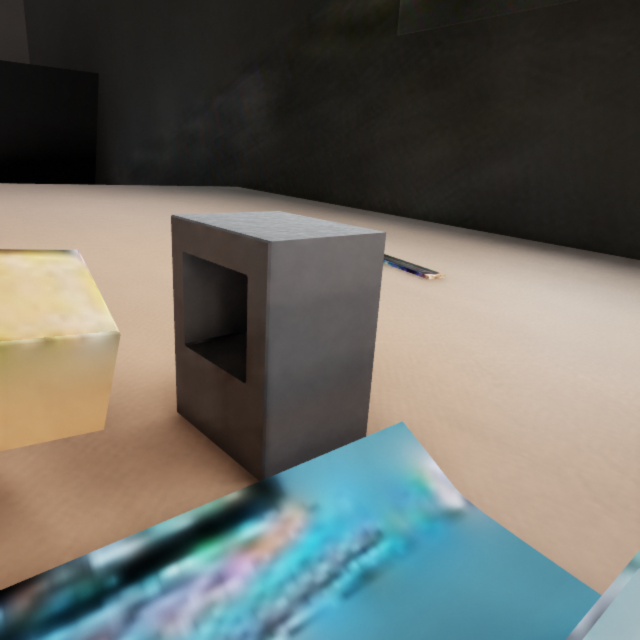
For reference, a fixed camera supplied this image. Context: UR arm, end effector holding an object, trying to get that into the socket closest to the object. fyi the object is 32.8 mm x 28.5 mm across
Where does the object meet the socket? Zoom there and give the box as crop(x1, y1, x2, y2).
crop(0, 190, 360, 550)
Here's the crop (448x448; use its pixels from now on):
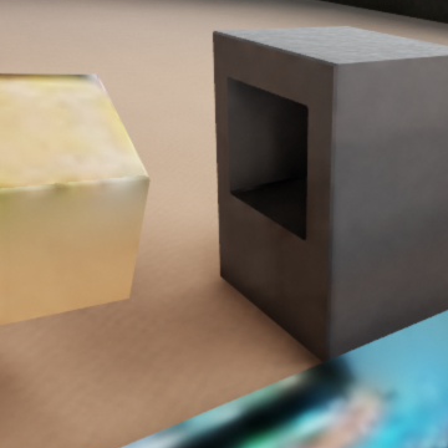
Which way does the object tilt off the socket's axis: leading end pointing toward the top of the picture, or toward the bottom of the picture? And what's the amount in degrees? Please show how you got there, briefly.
Leading end at [115, 183]
10 mm back along its center line: [56, 189]
If it were straight, that would be at [57, 194]
The difference has a component of 4.8 px toward the top of the picture
At about 5.65 px/mm, that's 4.8 / 5.65 = 0.8 mm
Its back end leans asin(0.8 / 10) = 5° that way, so its leading end points toward the bottom of the picture
So: down, 5°
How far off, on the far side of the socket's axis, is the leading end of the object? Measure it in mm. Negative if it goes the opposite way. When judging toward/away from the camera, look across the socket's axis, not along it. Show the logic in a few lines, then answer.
Leading end at [115, 183], socket at [264, 154]
Gap along the axis ≈ 32.4 mm
Pushed straight in, it lands at [267, 156]
Its miss has a component of 2.3 px nearer to the camera
Scale that way ≈ 2.23 px/mm
Offset = 2.3 / 2.23 = 1.0 mm
So: -1.0
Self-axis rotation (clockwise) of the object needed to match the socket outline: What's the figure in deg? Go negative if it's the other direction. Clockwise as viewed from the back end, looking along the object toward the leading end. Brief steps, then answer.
Across its leading end, its midline runs from [107, 240] to [124, 120]
Matched to the socket, that would run from [115, 253] to [115, 109]
So it's rolled about 21° clockwise
So: -21
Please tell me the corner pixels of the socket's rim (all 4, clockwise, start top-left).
[226, 76], [308, 106], [306, 241], [229, 193]
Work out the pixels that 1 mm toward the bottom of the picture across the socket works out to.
4.5
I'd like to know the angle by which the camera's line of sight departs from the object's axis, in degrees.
74°
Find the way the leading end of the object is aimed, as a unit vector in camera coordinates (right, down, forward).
[0.76, -0.08, 0.64]
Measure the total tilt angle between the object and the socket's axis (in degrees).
5°
